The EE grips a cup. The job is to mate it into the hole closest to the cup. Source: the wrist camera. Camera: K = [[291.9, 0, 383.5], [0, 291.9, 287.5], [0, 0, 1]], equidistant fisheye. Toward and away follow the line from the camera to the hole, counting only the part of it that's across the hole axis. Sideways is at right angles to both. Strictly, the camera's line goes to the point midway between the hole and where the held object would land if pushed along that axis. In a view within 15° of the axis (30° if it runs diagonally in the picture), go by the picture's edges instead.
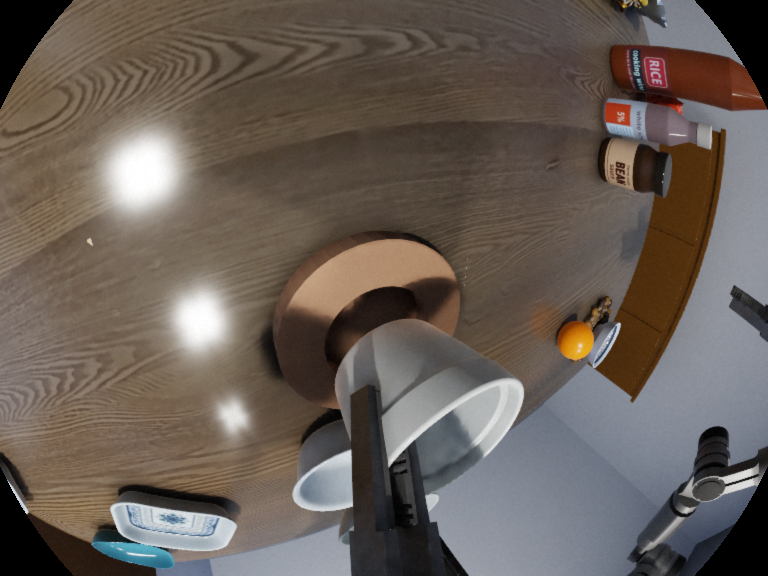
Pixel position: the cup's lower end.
[390, 368]
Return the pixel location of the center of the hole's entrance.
[379, 338]
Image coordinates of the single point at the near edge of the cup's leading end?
[363, 334]
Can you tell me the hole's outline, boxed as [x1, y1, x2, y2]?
[324, 286, 427, 381]
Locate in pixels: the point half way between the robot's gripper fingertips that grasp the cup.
[379, 396]
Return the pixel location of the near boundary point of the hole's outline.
[352, 300]
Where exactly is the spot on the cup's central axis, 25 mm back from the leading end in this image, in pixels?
[412, 396]
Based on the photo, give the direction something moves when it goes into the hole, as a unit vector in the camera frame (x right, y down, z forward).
[-0.44, -0.42, 0.79]
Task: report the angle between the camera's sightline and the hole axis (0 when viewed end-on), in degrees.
44
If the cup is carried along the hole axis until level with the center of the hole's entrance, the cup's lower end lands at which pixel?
[369, 340]
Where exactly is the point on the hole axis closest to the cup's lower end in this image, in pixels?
[401, 365]
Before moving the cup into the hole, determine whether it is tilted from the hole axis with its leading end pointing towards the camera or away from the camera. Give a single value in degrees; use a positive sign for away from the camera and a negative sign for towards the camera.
0
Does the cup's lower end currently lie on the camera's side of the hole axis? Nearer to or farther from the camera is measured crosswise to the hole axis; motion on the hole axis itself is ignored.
yes
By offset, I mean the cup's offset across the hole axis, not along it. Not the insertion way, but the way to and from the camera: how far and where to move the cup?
3.8 mm farther from the camera
